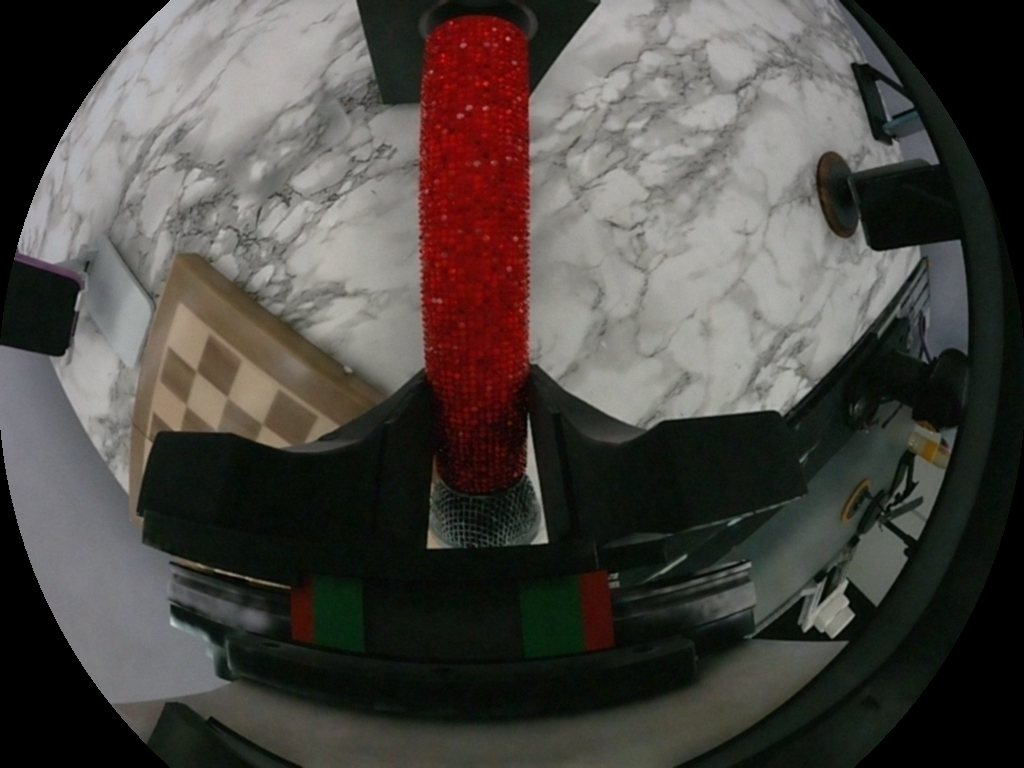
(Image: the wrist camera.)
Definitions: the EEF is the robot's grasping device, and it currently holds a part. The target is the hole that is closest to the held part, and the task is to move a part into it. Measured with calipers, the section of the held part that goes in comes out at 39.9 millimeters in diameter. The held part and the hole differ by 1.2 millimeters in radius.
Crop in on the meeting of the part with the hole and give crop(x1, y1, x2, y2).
crop(200, 0, 710, 510)
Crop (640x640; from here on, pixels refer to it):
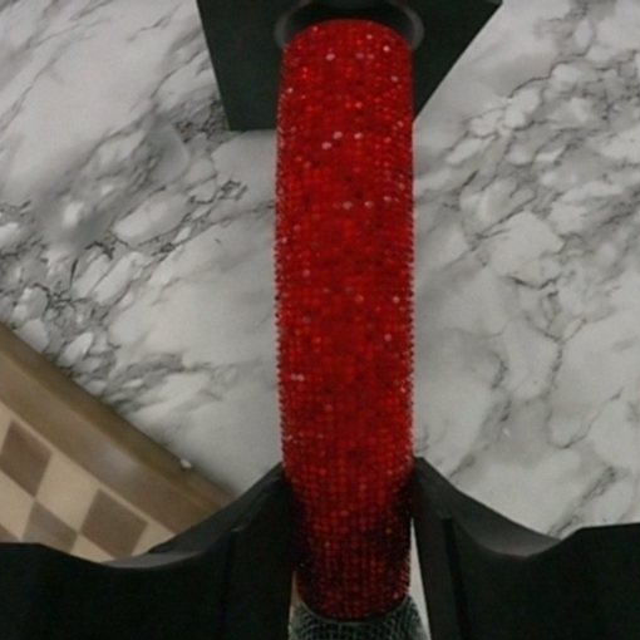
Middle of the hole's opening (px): (348, 34)
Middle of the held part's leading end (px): (347, 50)
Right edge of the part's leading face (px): (408, 52)
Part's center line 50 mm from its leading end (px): (344, 183)
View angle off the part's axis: 54.5°
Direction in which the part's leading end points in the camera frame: [0.00, -0.94, -0.34]
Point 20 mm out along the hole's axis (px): (346, 78)
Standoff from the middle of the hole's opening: 9.0 mm
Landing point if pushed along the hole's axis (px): (347, 30)
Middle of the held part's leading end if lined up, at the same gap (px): (347, 53)
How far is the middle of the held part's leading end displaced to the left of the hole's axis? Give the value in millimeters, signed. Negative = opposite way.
0.3
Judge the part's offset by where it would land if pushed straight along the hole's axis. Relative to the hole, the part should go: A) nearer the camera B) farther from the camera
B
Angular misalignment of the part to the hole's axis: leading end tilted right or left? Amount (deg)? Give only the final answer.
Left, 0.4°
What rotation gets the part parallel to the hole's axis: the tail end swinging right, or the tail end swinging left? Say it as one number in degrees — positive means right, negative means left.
-0.4
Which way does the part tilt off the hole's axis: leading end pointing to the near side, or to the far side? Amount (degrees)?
Near side, 0.9°
